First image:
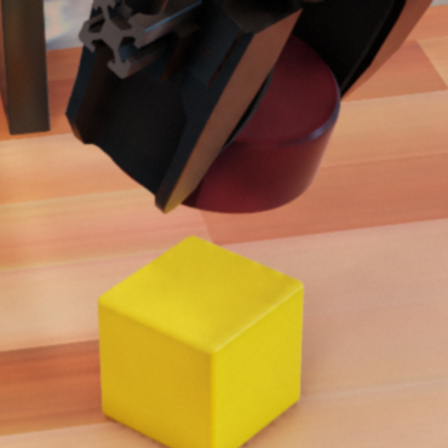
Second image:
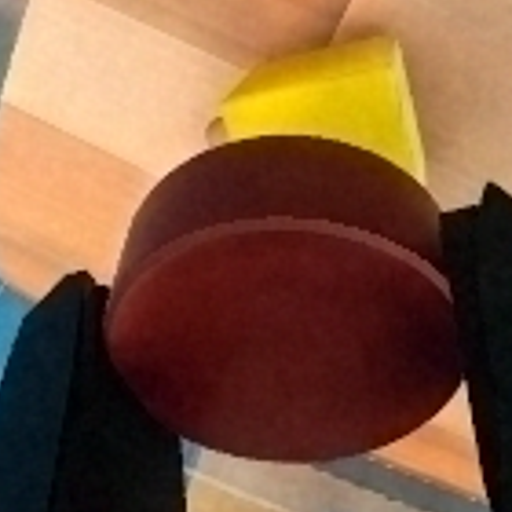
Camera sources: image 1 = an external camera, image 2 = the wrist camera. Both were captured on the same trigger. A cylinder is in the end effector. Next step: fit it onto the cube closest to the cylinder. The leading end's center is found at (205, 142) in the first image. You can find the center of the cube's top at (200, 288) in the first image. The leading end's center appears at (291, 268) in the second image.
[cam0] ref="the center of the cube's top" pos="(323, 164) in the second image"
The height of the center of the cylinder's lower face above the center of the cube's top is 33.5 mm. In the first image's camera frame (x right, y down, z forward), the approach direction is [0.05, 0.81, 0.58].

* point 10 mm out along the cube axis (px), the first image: (200, 245)
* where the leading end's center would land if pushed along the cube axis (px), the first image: (205, 293)
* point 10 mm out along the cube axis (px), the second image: (315, 185)
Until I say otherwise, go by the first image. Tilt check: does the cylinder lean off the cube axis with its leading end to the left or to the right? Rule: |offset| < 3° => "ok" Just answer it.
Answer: left
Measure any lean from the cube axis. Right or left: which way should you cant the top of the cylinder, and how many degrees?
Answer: Left, 14 degrees
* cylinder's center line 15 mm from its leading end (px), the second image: (287, 358)
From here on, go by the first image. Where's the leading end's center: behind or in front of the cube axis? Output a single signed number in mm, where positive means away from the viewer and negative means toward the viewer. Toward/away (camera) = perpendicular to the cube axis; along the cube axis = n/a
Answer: -1.8
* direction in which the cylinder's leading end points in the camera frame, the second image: [-0.03, -0.64, 0.77]
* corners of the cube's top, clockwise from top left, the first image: (94, 296), (190, 231), (305, 281), (210, 350)
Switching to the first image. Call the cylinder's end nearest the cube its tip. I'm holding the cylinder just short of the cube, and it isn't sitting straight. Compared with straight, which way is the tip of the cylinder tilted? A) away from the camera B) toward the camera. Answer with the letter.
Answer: A
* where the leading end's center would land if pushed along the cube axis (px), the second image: (322, 175)
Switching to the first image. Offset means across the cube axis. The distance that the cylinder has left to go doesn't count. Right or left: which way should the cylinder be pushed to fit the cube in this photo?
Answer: It should be pushed to the left.
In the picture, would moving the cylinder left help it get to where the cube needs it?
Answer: Yes
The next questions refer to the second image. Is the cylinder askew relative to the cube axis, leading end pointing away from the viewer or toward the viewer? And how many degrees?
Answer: toward, 12°
